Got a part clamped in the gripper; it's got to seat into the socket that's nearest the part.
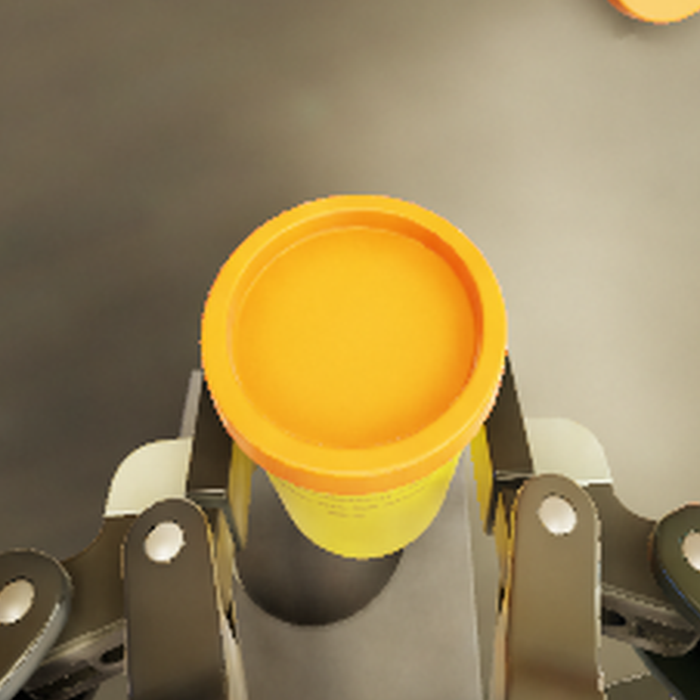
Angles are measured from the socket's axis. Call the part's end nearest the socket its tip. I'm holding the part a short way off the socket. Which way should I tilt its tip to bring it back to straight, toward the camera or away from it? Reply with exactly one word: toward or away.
away
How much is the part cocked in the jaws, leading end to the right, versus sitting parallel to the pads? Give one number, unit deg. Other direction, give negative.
0
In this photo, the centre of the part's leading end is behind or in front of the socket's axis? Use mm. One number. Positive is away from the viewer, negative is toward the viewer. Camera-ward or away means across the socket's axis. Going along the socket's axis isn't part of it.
3
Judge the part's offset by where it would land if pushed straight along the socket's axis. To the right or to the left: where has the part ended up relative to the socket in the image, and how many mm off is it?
To the right, 11 mm
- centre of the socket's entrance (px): (317, 508)
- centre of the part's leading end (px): (364, 457)
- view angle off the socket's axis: 16°
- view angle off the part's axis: 23°
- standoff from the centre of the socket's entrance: 19 mm
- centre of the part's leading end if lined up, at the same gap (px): (311, 481)
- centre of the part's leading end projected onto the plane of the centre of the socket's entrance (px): (365, 485)
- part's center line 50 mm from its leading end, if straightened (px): (359, 348)
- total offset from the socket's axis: 12 mm
